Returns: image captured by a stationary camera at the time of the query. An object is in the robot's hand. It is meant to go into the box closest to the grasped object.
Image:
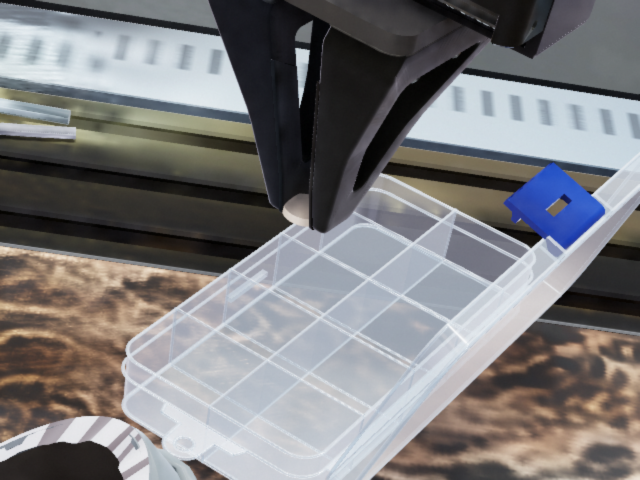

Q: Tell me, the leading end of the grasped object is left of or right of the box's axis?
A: Left
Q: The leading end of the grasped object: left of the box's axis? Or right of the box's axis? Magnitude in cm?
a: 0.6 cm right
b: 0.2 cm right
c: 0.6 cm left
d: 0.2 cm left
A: d
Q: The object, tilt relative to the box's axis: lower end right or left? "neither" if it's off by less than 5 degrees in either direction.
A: neither
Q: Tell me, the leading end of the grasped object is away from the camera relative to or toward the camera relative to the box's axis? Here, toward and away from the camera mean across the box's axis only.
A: Toward
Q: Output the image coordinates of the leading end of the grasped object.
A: [303, 217]
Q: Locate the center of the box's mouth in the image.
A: [299, 274]
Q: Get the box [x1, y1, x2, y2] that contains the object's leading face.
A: [281, 204, 324, 230]
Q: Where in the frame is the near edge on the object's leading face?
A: [300, 229]
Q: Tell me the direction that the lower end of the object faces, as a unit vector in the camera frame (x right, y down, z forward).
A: [-0.18, 0.80, 0.57]
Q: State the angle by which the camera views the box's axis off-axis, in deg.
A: 53.8 degrees
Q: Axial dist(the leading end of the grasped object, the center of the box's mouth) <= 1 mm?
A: No
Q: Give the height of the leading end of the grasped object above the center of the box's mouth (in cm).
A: 2.3 cm
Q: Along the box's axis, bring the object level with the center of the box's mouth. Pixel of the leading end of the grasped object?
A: [290, 284]
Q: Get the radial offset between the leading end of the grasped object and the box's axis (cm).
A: 0.6 cm
